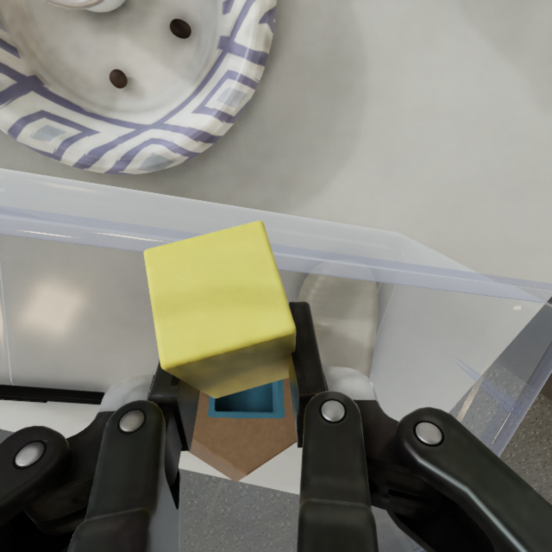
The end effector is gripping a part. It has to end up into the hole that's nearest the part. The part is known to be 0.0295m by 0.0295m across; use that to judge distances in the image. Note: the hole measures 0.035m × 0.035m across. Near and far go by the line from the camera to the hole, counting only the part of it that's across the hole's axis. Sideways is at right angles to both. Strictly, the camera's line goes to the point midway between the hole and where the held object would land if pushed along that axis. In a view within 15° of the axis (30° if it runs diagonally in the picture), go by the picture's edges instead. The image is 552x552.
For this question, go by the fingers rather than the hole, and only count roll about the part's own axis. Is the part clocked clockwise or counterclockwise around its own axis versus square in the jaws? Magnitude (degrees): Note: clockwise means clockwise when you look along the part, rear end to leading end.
counterclockwise, 13°
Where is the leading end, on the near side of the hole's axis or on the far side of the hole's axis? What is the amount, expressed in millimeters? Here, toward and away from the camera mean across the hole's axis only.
near side, 19 mm
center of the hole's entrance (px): (247, 379)
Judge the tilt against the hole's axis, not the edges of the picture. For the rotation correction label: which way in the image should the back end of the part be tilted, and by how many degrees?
Right, 10°
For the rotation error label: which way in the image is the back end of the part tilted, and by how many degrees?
Left, 10°
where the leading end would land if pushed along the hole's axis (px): (220, 404)
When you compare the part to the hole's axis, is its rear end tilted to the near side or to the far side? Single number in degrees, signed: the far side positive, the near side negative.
-16
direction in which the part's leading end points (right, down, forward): [0.04, 0.40, 0.92]
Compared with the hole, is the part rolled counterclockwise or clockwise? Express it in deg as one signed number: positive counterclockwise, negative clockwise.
14
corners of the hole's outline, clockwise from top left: (217, 348), (276, 352), (278, 412), (214, 411)
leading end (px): (245, 348)
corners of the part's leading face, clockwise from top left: (198, 321), (273, 301), (294, 376), (214, 399)
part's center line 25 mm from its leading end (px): (236, 329)
